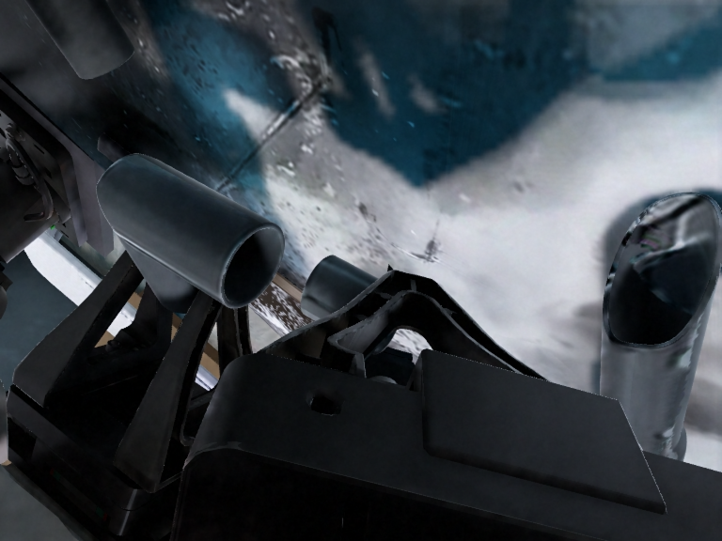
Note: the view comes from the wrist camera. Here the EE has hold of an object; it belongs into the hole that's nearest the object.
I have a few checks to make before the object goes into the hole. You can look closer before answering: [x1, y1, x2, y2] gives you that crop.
[200, 140, 390, 330]
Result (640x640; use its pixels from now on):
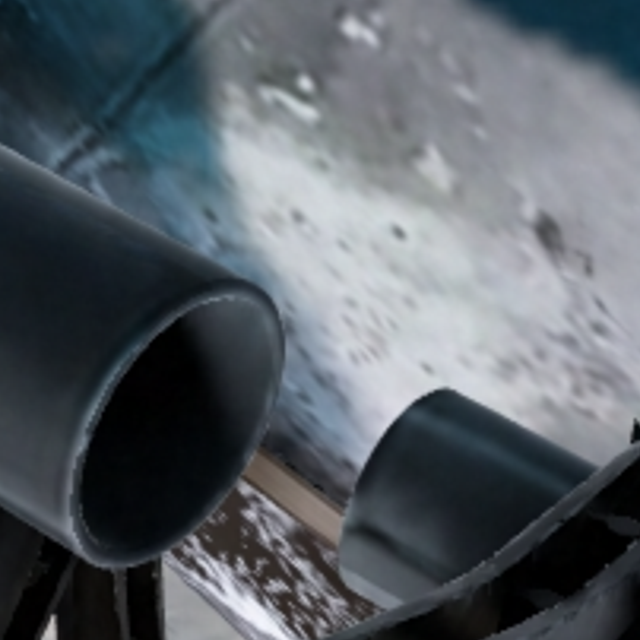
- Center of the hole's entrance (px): [183, 427]
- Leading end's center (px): [398, 486]
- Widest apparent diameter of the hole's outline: 282 px
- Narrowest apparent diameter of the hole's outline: 142 px
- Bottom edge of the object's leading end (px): [342, 584]
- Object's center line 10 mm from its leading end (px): [494, 539]
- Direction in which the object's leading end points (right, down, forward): [-0.83, -0.44, 0.35]
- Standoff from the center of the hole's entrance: 18.1 mm
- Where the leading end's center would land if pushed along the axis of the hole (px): [235, 392]
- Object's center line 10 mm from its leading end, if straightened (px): [493, 541]

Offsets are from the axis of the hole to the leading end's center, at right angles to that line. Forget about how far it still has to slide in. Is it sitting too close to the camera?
No

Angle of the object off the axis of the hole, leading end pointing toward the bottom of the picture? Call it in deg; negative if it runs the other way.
1

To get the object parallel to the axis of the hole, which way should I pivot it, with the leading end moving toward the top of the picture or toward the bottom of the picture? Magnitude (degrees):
1° up
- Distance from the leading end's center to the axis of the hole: 6.8 mm
